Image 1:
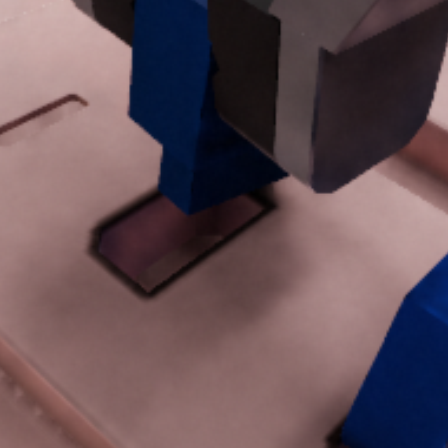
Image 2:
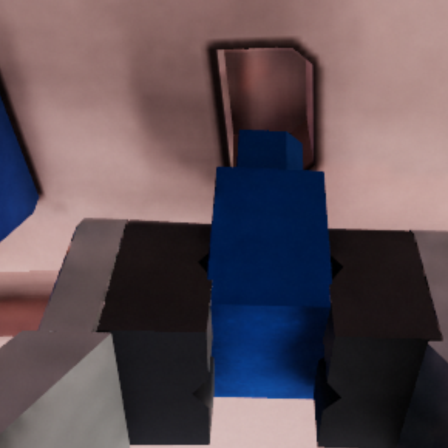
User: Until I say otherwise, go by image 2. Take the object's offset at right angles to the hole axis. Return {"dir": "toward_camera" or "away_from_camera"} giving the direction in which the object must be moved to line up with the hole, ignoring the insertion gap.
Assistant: {"dir": "toward_camera"}

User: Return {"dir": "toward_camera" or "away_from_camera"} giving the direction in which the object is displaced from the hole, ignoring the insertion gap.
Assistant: {"dir": "away_from_camera"}

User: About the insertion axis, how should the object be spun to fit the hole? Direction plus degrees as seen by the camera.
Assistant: CCW 5°

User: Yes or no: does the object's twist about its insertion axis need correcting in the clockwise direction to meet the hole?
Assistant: No

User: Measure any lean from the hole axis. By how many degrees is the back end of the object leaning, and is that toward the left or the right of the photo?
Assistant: 2°, toward the left.

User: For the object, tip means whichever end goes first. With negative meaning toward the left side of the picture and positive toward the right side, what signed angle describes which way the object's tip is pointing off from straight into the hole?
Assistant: +2°

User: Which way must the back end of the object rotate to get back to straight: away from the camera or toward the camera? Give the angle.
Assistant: Toward the camera, 10°
